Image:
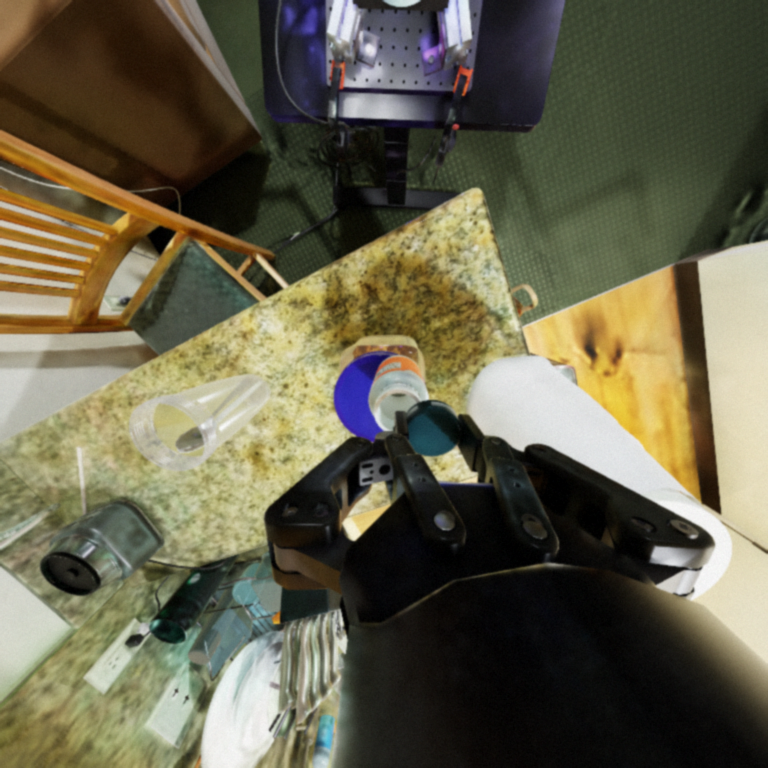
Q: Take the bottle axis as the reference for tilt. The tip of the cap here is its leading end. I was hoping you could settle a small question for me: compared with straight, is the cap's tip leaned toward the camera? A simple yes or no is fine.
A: Yes
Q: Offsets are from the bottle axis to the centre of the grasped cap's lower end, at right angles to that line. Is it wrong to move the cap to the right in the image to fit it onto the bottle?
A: Yes
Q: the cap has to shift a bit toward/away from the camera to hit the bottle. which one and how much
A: toward, 9 mm
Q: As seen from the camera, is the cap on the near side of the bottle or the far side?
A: far
